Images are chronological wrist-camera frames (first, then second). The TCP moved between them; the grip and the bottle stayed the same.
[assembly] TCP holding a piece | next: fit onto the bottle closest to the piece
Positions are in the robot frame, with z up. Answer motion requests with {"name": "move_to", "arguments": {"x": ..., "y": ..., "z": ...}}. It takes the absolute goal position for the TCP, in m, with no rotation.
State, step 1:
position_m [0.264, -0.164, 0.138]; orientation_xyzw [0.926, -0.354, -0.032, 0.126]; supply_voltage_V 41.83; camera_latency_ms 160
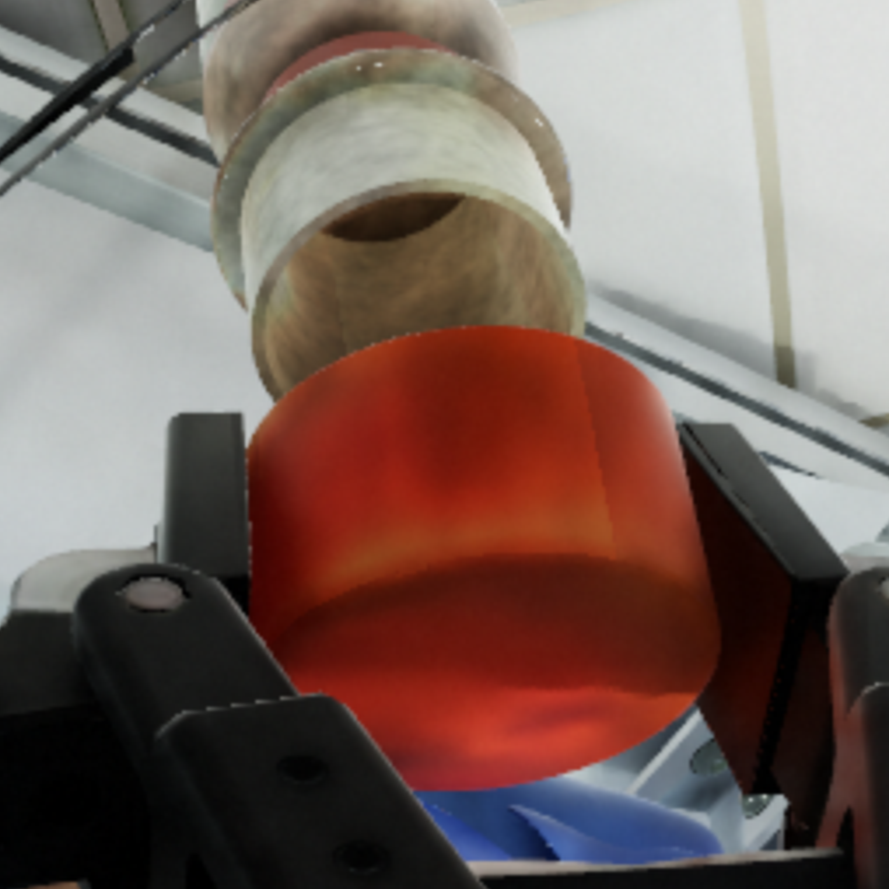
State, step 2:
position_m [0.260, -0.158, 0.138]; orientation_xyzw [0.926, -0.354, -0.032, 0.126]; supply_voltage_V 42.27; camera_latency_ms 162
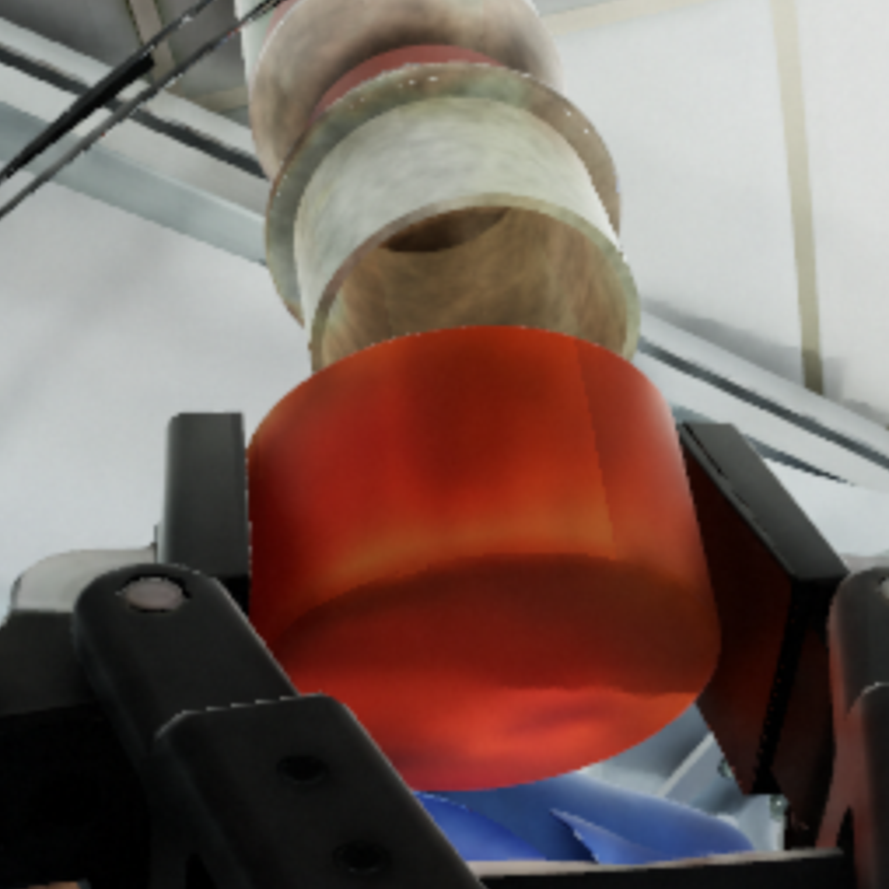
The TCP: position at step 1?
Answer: [0.264, -0.164, 0.138]
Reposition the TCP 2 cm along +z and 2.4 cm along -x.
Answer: {"name": "move_to", "arguments": {"x": 0.236, "y": -0.158, "z": 0.158}}
